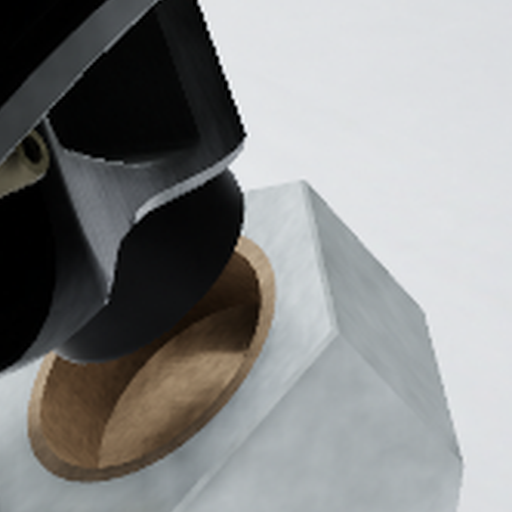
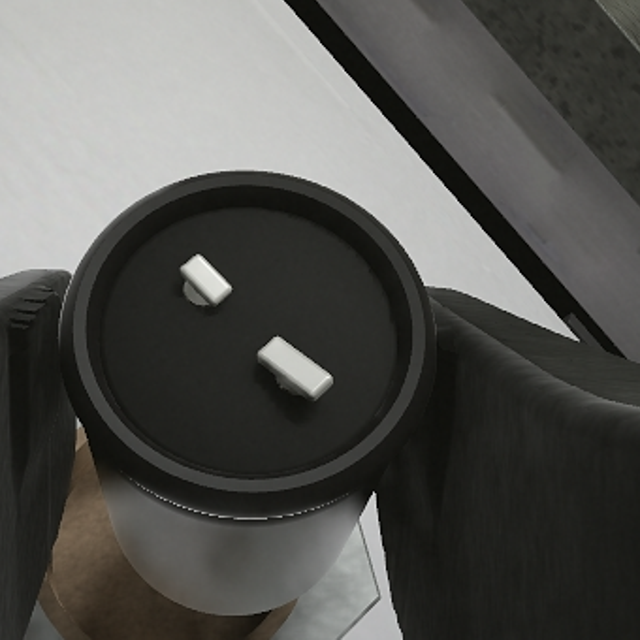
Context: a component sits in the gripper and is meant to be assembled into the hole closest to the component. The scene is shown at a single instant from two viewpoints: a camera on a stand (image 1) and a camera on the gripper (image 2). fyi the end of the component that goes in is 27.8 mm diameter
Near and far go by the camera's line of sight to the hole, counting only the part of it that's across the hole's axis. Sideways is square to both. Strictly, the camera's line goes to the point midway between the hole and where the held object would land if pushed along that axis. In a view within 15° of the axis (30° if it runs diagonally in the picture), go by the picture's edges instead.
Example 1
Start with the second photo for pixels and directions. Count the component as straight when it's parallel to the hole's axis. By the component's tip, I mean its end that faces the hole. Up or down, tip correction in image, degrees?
Up 1.7°
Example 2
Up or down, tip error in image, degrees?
Down 1.7°
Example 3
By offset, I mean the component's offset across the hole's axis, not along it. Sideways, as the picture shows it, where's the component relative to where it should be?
Too far right
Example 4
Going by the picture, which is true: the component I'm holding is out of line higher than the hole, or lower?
higher
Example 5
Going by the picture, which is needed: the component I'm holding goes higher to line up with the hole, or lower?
lower
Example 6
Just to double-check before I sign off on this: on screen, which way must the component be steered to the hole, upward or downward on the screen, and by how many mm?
Downward, 2 mm
